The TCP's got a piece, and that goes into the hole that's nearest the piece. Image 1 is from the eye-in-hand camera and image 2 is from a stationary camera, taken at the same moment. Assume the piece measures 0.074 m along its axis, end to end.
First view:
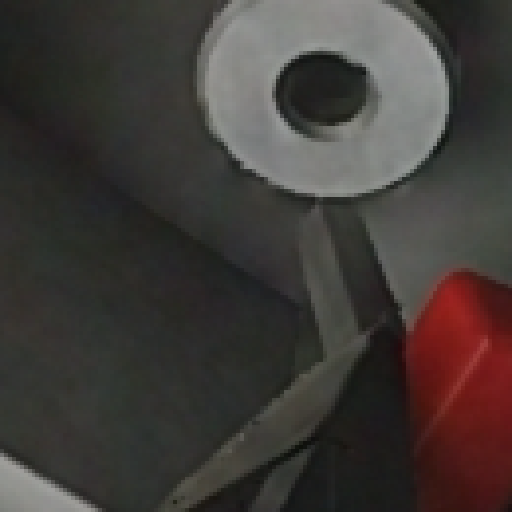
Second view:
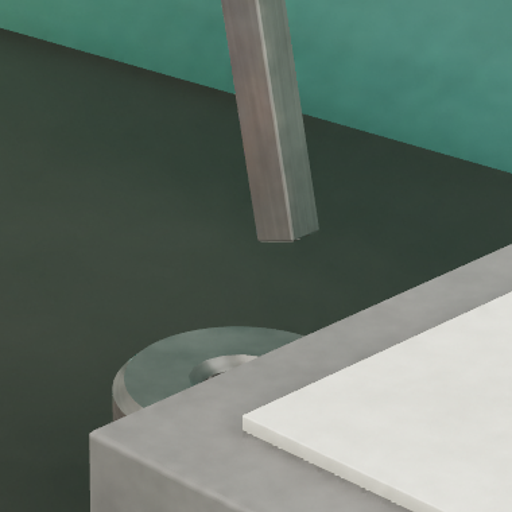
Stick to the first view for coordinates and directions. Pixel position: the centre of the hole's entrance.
[326, 96]
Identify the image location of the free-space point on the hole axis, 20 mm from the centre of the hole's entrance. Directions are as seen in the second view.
[241, 272]
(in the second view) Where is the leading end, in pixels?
[288, 236]
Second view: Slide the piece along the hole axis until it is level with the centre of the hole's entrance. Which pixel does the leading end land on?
[286, 374]
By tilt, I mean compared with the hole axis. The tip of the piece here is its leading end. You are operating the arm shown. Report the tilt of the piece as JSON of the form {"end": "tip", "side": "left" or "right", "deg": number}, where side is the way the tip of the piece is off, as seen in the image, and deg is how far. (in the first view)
{"end": "tip", "side": "left", "deg": 10.2}
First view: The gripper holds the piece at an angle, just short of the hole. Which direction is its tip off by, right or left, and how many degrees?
Left, 10.2 degrees
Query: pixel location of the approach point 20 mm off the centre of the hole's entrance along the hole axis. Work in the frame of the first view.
[315, 162]
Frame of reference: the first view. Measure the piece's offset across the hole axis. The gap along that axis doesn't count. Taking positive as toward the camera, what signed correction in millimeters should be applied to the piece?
+7.3 mm
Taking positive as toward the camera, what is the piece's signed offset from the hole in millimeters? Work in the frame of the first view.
-7.3 mm
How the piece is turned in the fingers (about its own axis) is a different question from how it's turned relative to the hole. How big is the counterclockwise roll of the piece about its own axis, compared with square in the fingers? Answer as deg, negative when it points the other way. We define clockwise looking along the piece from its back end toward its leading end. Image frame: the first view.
18.1
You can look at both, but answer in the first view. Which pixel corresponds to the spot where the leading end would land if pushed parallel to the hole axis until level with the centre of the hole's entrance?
[341, 136]
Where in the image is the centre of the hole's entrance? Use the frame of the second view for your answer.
[240, 377]
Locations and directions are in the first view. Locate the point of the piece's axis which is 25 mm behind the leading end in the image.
[354, 306]
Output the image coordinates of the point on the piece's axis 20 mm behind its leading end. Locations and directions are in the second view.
[271, 120]
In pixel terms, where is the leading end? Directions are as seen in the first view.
[329, 227]
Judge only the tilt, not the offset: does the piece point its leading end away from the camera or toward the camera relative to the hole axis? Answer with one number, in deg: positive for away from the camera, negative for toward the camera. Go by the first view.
12.5
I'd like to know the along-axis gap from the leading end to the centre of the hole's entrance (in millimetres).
26.1
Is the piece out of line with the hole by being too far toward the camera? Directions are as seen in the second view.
No
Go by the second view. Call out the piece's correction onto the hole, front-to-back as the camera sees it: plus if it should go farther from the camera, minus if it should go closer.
-1.5 mm
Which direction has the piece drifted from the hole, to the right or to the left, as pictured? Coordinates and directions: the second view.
It has drifted to the right.
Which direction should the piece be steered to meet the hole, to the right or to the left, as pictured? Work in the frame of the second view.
It should be steered to the left.
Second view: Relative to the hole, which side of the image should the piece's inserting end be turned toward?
Left
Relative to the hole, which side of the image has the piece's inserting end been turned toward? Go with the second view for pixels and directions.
Right
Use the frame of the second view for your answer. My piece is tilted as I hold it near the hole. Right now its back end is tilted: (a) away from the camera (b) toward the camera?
a
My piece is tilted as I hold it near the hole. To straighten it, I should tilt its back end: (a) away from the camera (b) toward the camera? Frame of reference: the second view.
b
